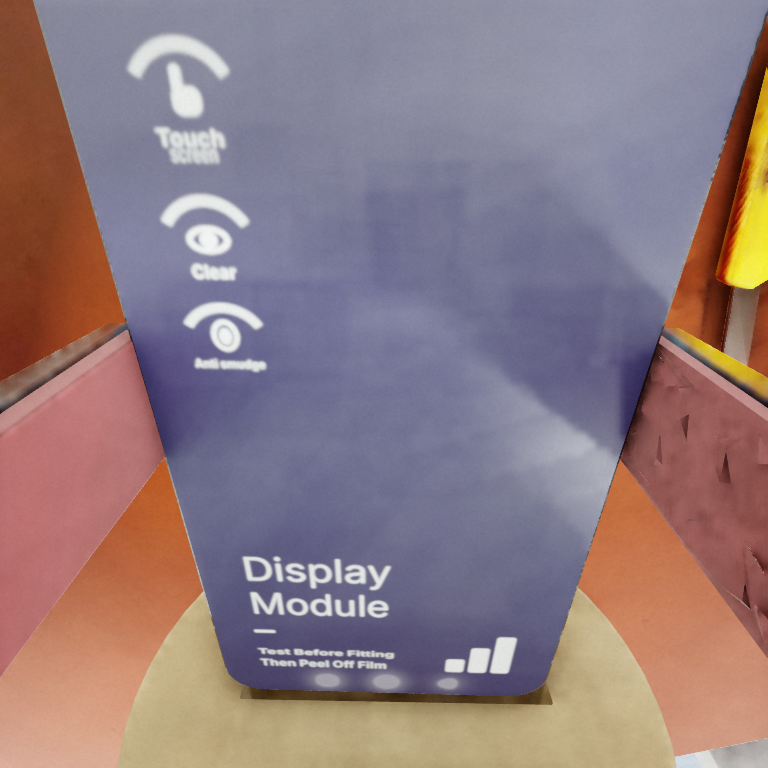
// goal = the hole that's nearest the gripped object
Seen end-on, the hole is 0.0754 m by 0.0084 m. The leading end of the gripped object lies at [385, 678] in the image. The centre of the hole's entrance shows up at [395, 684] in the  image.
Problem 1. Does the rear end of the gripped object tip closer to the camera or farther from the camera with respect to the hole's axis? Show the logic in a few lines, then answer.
If it were straight, the gripped object would be seen about 32° from end-on
It's seen about 28° from end-on
Its rear end leans 32 - 28 = 4° closer to the camera, so its leading end points farther from the camera
Final answer: Closer
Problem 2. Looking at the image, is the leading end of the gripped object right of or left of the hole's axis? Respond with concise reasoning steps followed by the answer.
Leading end at [385, 678], hole at [395, 684]
Gap along the axis ≈ 2.2 mm
Pushed straight in, it lands at [385, 684]
Its miss has a component of 10.5 px left
Scale that way ≈ 4.04 px/mm
Offset = 10.5 / 4.04 = 2.6 mm
Final answer: Left
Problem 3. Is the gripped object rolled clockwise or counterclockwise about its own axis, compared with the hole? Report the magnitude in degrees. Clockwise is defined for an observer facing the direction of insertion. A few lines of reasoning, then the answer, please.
Across its leading end, its midline runs from [250, 674] to [521, 682]
Matched to the hole, that would run from [249, 675] to [521, 681]
So it's rolled about 0°
Final answer: 0 degrees
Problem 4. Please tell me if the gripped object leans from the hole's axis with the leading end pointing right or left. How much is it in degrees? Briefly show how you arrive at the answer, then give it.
Leading end at [385, 678]
50 mm back along its center line: [388, 539]
If it were straight, that would be at [387, 524]
The difference has a component of 1.6 px right
At about 5.1 px/mm, that's 1.6 / 5.1 = 0.3 mm
Its rear end leans asin(0.3 / 50) = 0° that way
Final answer: 0 degrees
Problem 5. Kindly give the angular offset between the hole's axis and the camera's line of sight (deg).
32 degrees
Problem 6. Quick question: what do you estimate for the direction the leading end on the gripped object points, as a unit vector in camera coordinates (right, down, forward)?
[-0.01, 0.85, 0.53]
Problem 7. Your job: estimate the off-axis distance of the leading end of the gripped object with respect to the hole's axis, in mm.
2.6 mm
